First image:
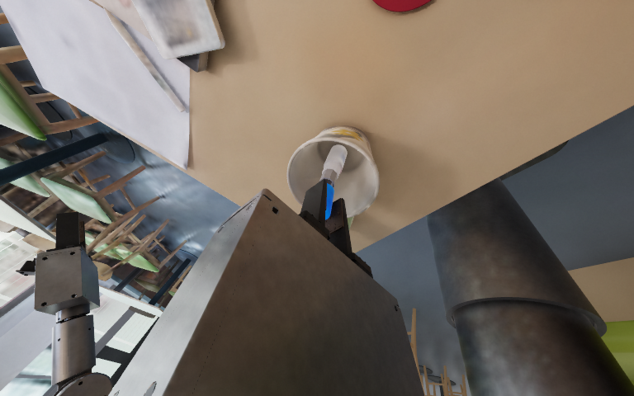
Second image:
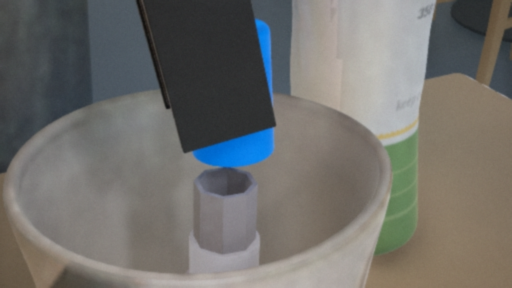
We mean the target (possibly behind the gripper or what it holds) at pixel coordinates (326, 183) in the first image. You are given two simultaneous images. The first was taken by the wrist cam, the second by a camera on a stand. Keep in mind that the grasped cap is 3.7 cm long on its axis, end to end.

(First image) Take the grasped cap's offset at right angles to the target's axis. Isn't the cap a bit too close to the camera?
No
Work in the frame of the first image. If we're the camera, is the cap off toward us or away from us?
away from us
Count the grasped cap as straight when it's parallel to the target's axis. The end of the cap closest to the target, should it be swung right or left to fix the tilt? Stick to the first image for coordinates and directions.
It should be swung right.
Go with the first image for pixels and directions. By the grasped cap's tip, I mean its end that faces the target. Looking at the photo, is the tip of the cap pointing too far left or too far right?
It's pointing too far left.
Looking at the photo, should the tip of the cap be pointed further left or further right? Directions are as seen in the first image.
It should be pointed further right.
